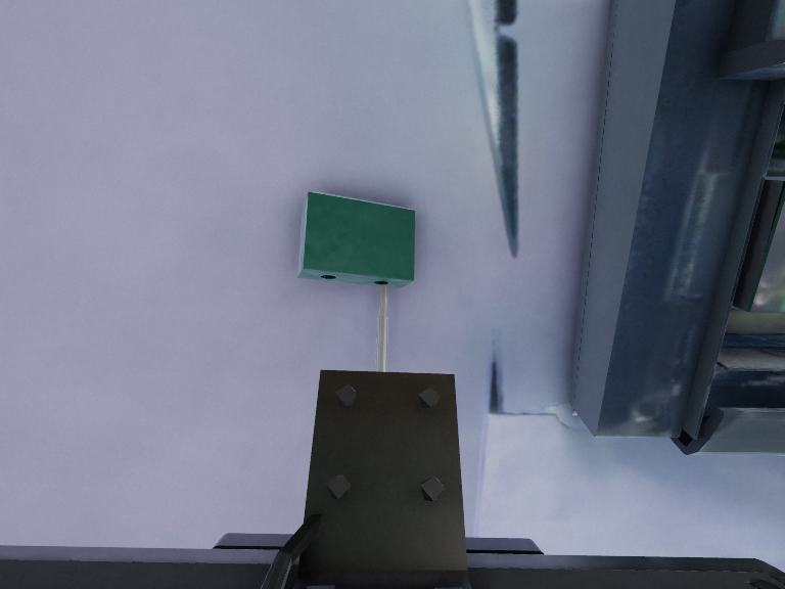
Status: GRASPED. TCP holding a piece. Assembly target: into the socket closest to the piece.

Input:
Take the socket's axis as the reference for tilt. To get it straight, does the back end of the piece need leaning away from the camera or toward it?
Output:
Away from the camera
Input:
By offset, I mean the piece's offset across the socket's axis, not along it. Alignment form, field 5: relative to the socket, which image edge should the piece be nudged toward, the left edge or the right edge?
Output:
Left edge
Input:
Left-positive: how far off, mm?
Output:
-1.3 mm
